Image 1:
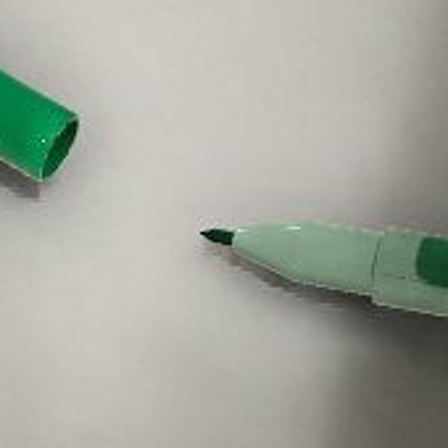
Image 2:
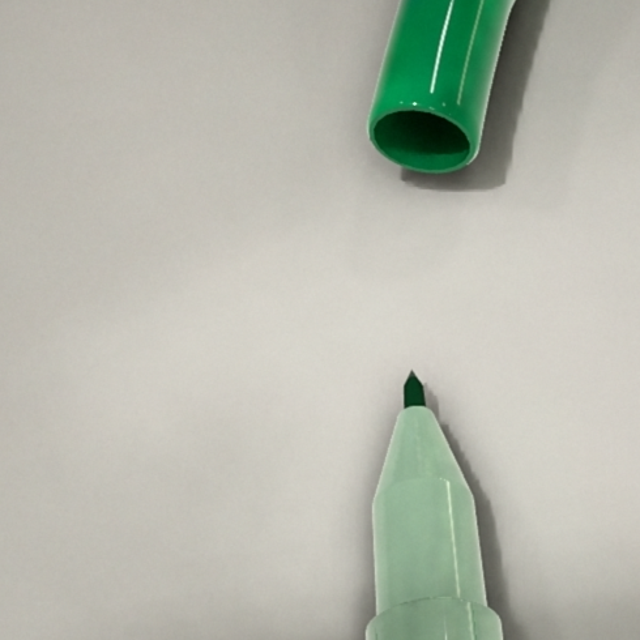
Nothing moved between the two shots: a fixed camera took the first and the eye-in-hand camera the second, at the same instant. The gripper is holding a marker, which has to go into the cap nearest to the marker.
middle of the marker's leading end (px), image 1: [198, 232]
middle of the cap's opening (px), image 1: [59, 148]
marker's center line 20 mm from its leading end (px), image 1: [344, 258]
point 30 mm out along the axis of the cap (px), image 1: [251, 259]
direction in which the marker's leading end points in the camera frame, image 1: [-0.95, -0.16, 0.29]
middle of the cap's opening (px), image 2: [421, 141]
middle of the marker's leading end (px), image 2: [411, 369]
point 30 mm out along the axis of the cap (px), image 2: [354, 440]
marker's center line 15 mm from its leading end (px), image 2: [424, 515]
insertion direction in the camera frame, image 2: [0.19, -0.90, 0.38]
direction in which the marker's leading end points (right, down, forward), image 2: [-0.06, -0.81, 0.59]
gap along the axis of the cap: 20.9 mm
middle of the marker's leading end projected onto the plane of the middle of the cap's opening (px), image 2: [453, 171]
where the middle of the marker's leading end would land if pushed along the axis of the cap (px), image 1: [66, 156]
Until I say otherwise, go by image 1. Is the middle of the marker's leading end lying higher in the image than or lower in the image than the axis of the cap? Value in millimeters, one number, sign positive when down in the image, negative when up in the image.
0.4
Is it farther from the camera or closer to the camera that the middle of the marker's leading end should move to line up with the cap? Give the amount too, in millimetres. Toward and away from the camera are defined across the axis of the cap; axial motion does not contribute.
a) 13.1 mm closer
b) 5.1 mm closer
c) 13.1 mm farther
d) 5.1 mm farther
b
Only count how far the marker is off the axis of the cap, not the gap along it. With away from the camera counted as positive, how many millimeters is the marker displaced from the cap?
5.1 mm
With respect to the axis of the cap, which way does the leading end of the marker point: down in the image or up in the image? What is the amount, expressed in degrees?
20 degrees down
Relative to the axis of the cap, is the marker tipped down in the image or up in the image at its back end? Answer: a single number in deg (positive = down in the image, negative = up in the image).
-20
